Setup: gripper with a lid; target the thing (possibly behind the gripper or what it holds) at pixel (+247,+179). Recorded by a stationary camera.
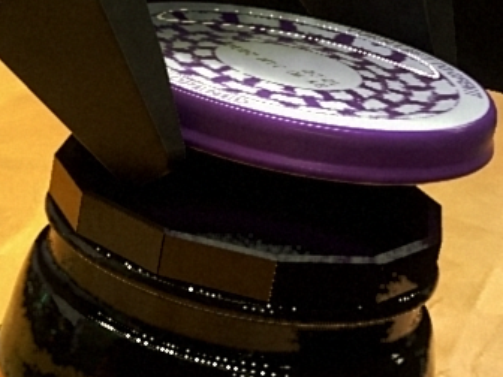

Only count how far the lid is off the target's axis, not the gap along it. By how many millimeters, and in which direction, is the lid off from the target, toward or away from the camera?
16 mm away from the camera
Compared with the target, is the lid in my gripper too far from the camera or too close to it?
It's too far from the camera.
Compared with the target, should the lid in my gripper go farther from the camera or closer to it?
It should go closer to the camera.
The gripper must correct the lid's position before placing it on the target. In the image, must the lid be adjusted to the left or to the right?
To the left
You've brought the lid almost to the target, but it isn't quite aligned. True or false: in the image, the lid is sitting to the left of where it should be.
False
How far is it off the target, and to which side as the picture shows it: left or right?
3 mm to the right
